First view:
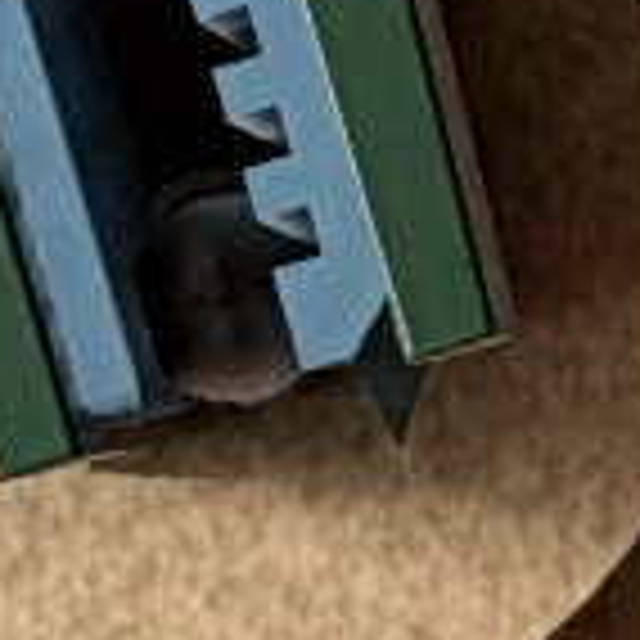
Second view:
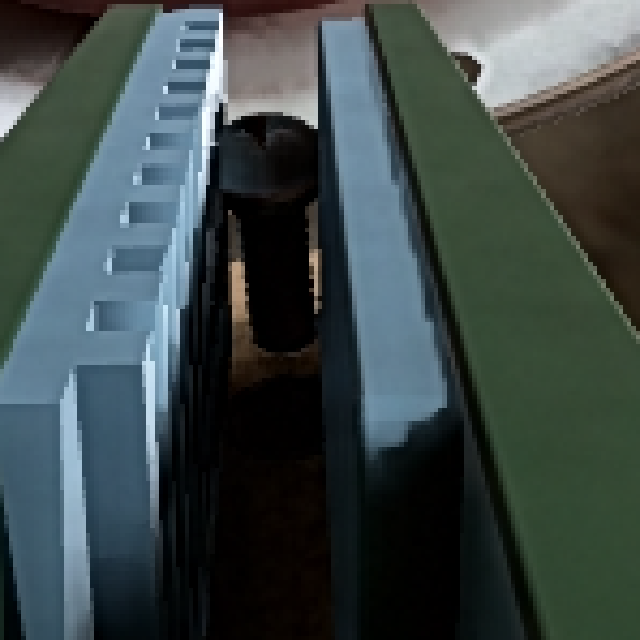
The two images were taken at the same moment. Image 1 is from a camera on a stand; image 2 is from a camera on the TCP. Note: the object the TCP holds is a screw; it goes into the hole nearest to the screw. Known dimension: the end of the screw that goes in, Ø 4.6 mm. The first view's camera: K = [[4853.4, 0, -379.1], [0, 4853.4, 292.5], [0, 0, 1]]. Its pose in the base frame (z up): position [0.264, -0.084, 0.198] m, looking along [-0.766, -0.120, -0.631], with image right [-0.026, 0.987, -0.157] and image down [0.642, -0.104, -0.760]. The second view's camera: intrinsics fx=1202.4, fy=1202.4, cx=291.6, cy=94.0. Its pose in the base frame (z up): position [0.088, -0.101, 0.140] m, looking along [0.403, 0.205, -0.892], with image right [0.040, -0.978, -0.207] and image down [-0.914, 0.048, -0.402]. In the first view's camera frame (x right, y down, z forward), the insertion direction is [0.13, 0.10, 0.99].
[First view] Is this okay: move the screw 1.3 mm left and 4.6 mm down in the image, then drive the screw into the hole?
No. That move goes the wrong way. Tilt the screw's tail end 3° right and 4° down in the image, pivoting on its leading end. Move the screw 1.3 mm left and 4.6 mm up in the image. Then slide it straight in.
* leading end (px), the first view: [250, 352]
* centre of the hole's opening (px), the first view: [218, 254]
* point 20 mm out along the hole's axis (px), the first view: [213, 198]
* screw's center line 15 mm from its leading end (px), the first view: [229, 293]
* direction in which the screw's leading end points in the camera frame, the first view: [0.18, 0.17, 0.97]
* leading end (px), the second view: [285, 337]
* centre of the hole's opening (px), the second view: [291, 414]
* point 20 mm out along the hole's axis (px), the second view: [250, 134]
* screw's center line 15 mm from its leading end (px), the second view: [263, 144]
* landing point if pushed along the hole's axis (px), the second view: [290, 371]
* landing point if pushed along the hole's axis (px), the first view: [250, 358]
